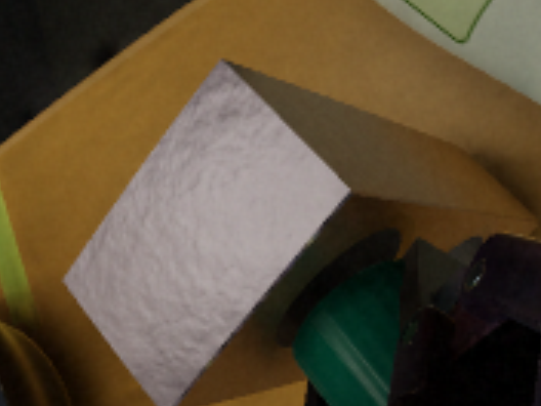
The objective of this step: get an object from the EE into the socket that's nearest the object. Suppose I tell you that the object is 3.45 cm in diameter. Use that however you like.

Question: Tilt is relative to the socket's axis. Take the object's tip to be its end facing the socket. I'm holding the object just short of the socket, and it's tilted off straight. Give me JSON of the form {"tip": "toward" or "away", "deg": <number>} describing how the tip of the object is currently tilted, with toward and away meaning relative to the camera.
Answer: {"tip": "away", "deg": 8}
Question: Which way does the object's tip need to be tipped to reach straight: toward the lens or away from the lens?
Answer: Toward the lens, by 8°.
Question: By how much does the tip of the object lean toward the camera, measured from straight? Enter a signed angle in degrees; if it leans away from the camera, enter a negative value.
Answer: -8°
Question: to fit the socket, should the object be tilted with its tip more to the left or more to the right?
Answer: left
